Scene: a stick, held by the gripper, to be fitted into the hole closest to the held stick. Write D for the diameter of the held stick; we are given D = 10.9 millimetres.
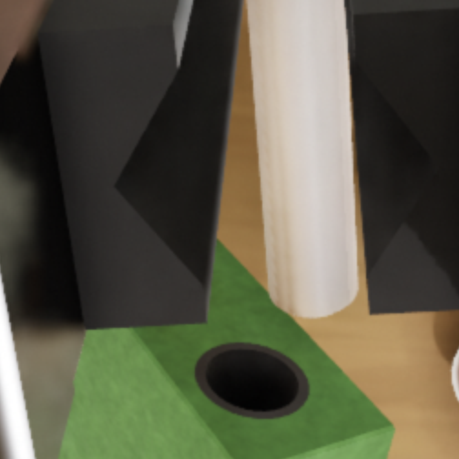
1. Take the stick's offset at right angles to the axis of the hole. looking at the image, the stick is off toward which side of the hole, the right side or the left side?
the right side
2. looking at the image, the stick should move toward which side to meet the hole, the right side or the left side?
the left side
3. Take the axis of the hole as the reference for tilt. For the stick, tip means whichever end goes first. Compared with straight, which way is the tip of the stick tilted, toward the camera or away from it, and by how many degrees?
Away from the camera, 5°
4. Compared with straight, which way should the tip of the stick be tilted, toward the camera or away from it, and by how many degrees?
Toward the camera, 5°
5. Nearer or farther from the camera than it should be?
farther
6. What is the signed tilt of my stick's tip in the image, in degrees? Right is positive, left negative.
14°
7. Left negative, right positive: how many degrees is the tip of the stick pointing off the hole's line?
14°
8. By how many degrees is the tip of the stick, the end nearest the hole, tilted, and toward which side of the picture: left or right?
14° to the right
